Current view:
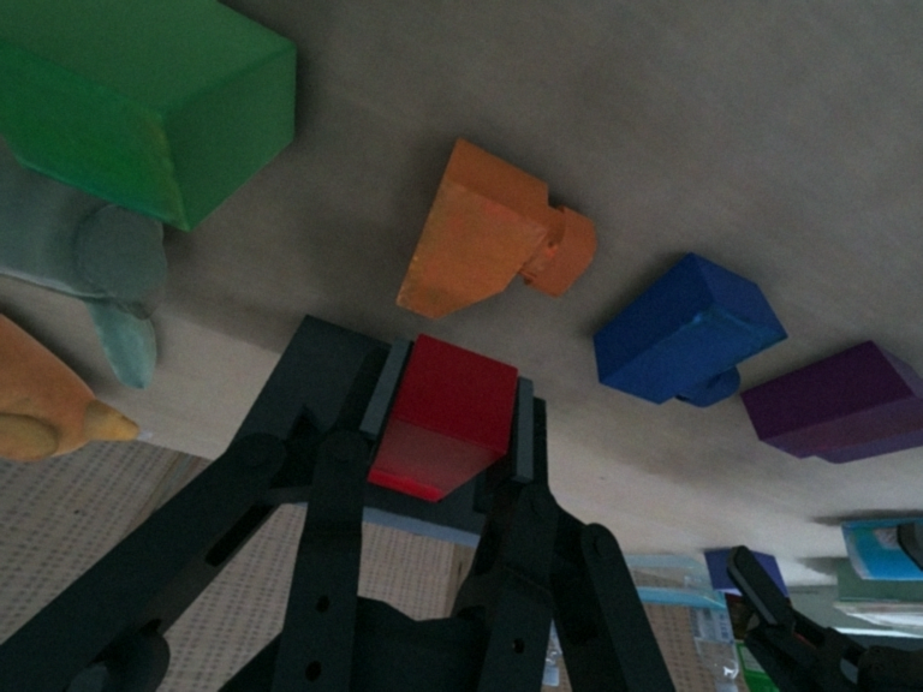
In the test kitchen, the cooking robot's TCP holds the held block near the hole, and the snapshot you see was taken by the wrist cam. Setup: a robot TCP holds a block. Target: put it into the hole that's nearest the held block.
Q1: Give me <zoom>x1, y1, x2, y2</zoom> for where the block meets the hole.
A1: <zoom>350, 350, 560, 560</zoom>
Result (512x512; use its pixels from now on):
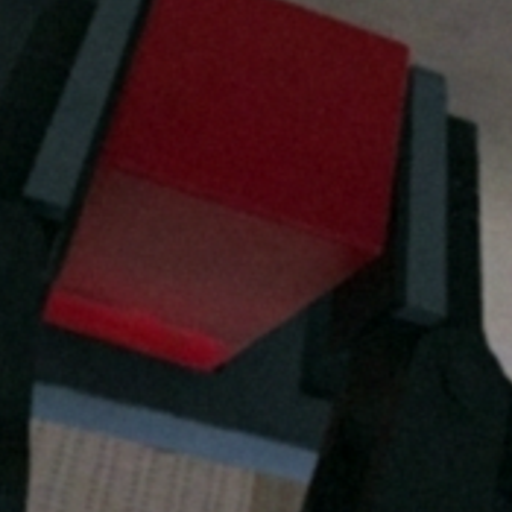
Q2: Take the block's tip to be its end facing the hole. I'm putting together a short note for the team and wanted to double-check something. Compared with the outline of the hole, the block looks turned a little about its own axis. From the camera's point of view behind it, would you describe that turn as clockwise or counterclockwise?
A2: Clockwise
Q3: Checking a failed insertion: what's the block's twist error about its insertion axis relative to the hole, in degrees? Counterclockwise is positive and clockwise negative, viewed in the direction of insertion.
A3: -3.1°
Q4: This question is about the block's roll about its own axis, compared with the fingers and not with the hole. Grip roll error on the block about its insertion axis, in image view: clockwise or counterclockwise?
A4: clockwise
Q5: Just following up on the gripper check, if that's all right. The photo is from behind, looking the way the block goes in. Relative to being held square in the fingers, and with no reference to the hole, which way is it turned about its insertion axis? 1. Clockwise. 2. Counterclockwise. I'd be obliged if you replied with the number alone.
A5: 1
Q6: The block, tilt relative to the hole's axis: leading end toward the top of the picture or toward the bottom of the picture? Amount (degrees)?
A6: Up, 2.6 degrees
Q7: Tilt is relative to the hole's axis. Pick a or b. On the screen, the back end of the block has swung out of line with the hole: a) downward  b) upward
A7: a
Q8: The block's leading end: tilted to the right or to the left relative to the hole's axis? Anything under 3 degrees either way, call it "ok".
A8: Right
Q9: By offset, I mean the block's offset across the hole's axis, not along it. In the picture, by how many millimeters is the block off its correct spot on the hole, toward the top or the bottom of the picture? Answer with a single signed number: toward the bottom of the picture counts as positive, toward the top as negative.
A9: +1 mm
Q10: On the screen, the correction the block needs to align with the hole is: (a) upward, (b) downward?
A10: (a) upward
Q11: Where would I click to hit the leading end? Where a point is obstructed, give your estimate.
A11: (148,274)
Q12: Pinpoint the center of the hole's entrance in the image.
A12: (155,274)
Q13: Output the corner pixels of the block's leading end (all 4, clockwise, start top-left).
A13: (91,182), (244,231), (209,373), (39,322)
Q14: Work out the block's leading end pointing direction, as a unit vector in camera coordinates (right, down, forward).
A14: [-0.29, 0.52, 0.80]
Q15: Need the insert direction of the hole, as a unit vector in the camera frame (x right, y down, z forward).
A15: [-0.39, 0.54, 0.75]
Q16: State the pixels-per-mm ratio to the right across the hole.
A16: 4.4
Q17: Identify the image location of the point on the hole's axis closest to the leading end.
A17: (158,270)
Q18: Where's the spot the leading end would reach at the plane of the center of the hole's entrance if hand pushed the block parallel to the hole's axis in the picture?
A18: (145,277)
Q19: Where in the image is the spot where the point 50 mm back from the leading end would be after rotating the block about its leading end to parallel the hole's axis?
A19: (227,192)
